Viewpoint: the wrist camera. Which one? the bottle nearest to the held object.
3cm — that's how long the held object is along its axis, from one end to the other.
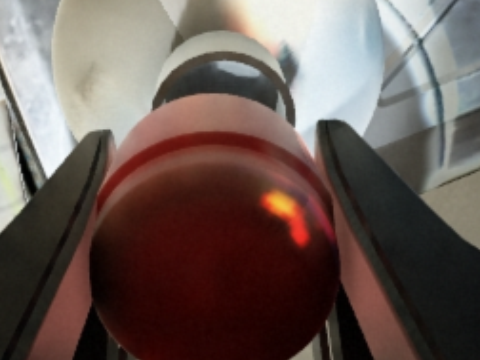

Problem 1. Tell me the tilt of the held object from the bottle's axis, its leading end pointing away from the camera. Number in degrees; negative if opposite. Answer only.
4

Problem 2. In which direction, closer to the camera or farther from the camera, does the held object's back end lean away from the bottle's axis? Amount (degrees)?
4° closer

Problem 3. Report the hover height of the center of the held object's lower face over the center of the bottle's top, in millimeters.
15

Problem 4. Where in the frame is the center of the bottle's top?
(223, 121)

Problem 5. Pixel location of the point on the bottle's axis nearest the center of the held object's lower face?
(225, 155)

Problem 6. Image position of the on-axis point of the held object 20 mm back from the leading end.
(214, 248)

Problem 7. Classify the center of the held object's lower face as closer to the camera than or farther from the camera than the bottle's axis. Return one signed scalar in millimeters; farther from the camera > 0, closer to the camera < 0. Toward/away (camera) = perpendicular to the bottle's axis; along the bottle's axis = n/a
5

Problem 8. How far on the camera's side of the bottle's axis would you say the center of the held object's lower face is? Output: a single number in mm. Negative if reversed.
-5

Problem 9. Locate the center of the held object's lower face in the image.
(213, 190)
